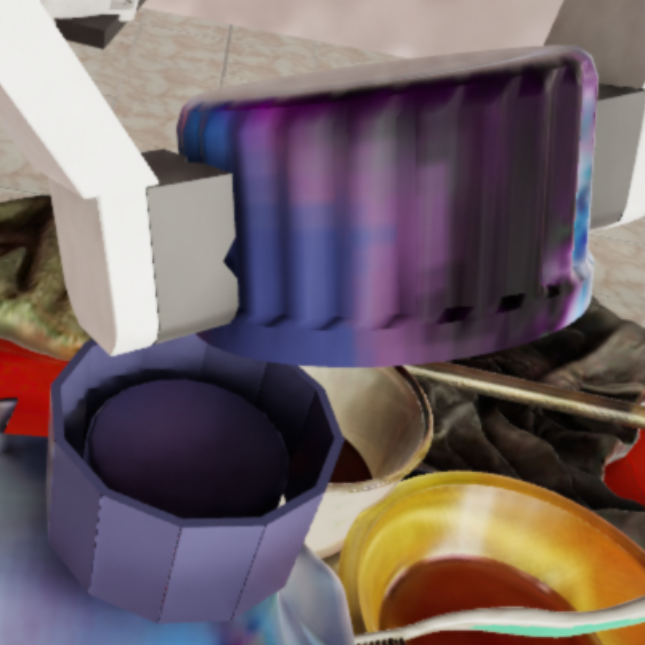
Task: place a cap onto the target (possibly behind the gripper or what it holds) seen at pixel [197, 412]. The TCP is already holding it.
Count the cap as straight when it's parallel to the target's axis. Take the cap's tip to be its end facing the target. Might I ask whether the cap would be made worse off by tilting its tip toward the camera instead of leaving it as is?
Yes
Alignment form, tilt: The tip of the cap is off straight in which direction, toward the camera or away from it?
The tip is off straight by 16.3° toward the camera.
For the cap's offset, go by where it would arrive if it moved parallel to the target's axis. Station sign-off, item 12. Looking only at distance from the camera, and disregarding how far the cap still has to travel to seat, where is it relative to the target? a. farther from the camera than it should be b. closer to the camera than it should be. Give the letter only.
a
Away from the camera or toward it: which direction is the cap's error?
Away from the camera.
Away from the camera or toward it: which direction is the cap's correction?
Toward the camera.
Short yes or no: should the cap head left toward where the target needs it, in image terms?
Yes
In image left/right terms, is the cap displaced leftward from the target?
No
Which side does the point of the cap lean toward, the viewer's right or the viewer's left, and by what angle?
The viewer's right, 20.1°
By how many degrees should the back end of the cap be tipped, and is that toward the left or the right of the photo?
20.1°, toward the right.
